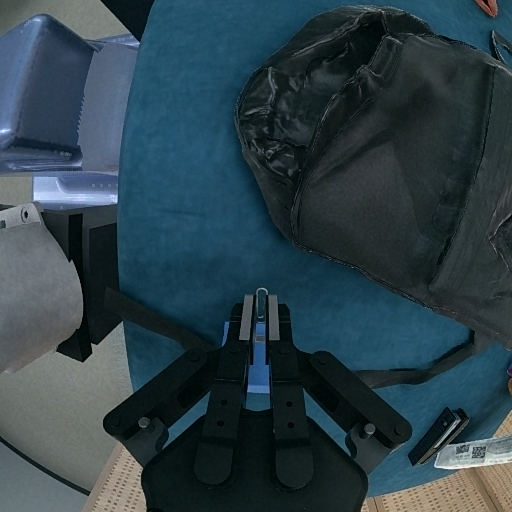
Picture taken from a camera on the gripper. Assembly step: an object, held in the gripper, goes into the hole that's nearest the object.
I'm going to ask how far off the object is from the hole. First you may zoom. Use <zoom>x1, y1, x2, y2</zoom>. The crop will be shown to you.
<zoom>210, 270, 310, 370</zoom>
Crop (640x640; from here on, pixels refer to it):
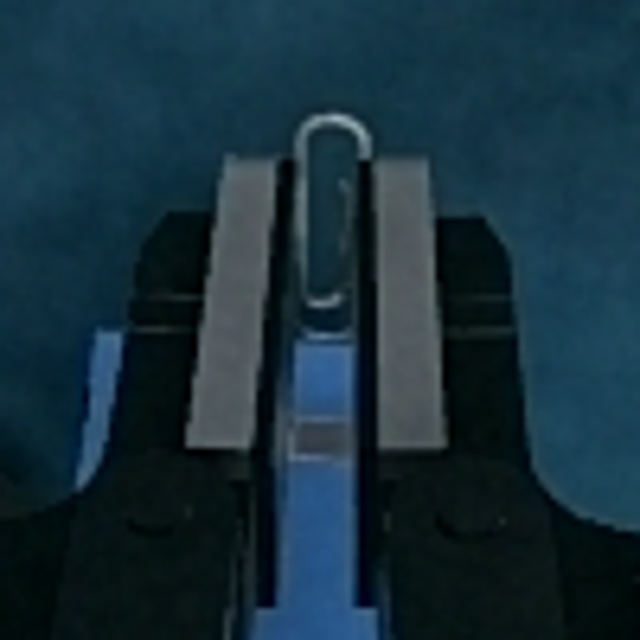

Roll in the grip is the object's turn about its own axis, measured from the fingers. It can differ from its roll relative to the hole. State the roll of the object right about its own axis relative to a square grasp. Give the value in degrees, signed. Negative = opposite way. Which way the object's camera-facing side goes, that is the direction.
0

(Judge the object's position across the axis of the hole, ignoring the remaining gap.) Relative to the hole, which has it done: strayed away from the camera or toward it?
toward

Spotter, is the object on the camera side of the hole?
Yes

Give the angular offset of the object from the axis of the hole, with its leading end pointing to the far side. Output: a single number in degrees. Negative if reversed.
-14

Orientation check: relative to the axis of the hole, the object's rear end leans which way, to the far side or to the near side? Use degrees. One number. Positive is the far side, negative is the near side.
14

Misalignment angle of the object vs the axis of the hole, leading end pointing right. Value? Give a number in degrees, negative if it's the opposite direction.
2

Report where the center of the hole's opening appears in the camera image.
[339, 440]

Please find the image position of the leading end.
[326, 340]

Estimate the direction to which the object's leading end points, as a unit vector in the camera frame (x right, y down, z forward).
[0.01, 0.85, 0.52]

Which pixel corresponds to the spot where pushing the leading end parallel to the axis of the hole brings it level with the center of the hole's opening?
[320, 454]

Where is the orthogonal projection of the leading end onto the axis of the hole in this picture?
[348, 325]
